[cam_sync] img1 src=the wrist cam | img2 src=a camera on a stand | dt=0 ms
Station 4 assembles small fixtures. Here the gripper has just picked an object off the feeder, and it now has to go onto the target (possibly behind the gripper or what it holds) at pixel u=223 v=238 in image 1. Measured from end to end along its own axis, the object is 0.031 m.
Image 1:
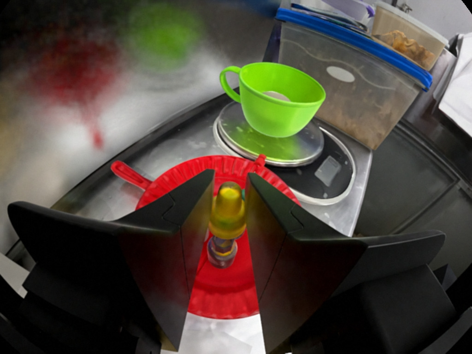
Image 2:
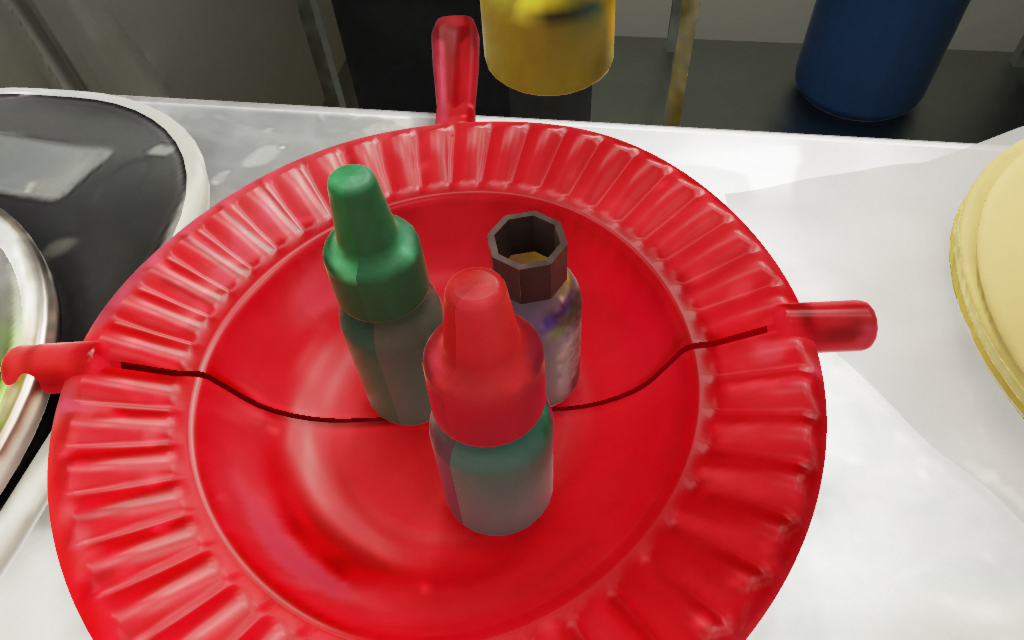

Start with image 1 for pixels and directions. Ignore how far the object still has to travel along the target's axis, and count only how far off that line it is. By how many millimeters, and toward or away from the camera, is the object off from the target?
5 mm toward the camera.

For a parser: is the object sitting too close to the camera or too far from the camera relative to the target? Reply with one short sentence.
It is too close to the camera.
